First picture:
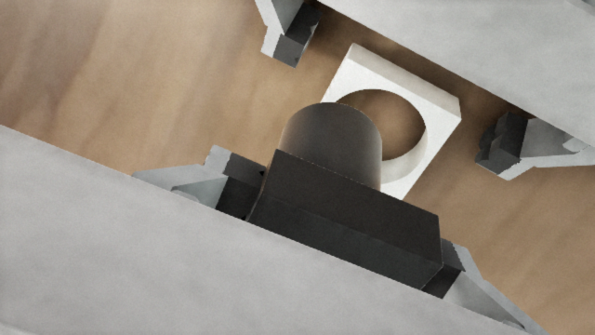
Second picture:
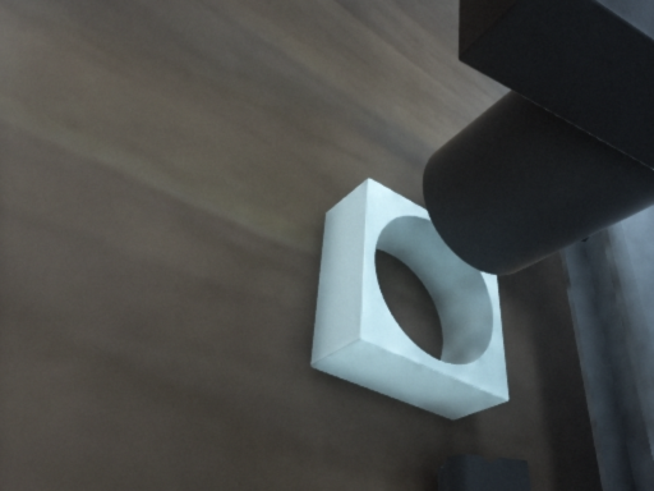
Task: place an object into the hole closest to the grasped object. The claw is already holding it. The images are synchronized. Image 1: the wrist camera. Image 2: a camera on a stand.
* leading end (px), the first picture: [331, 144]
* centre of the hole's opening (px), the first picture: [372, 139]
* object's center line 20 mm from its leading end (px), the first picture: [325, 180]
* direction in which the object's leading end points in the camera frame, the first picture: [0.15, -0.62, 0.77]
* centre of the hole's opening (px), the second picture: [437, 286]
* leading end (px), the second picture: [479, 208]
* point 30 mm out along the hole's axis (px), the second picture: [532, 232]
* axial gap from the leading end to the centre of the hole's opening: 17 mm
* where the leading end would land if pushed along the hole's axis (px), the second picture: [432, 239]
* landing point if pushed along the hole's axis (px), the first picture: [337, 124]
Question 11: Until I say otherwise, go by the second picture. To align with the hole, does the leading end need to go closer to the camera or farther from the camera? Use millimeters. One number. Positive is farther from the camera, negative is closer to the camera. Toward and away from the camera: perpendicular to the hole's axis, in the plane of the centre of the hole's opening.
-9
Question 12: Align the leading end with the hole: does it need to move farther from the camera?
no
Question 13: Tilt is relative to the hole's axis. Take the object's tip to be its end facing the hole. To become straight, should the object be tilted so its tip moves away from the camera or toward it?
It should be tilted so its tip moves toward the camera.
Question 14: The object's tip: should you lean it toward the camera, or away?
toward
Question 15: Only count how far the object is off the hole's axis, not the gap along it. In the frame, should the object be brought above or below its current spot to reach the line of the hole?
Below
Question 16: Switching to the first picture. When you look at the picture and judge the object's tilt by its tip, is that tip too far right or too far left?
The tip is too far left.
